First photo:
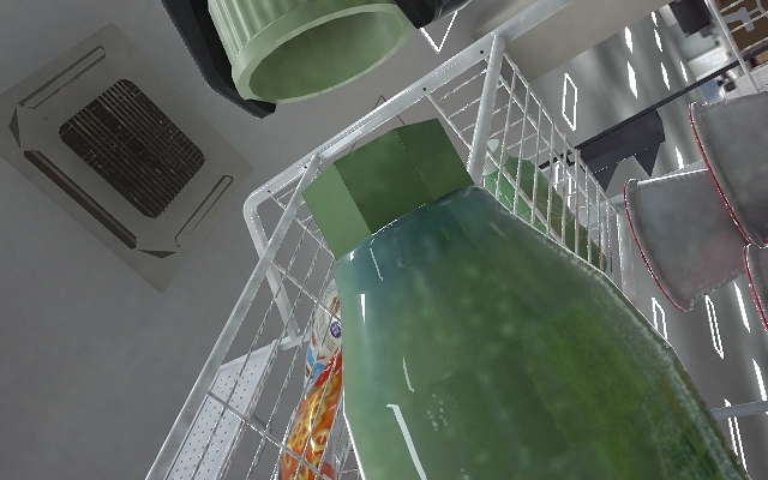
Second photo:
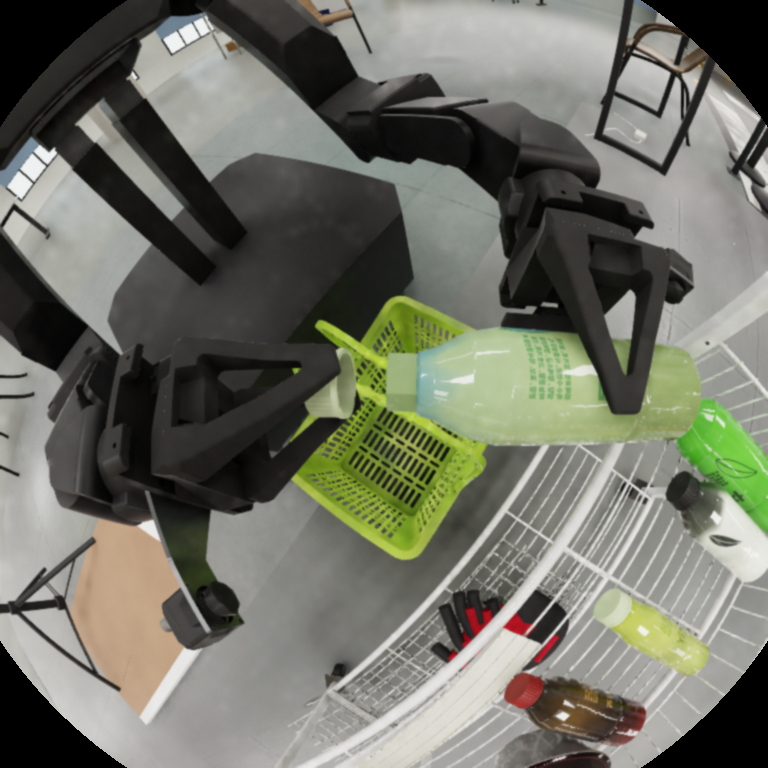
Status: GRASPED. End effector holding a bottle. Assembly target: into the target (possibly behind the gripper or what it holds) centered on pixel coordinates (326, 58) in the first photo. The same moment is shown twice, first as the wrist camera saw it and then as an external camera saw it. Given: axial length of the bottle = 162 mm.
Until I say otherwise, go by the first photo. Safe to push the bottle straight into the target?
Not yet. Swing the bottle's back end 5.3 degrees to the left, pivoting on its leading end. Then push it straight in.
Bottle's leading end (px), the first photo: (371, 161)
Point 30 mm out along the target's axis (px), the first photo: (397, 218)
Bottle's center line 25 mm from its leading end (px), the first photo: (444, 292)
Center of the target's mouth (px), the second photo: (346, 383)
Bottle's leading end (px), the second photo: (388, 382)
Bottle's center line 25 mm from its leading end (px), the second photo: (444, 384)
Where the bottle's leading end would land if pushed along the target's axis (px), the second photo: (346, 383)
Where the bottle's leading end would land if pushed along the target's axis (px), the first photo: (326, 58)
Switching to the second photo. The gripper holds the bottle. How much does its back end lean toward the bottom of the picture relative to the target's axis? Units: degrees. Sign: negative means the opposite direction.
+3.0
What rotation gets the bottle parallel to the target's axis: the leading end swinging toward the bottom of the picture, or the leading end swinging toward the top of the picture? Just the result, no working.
Down
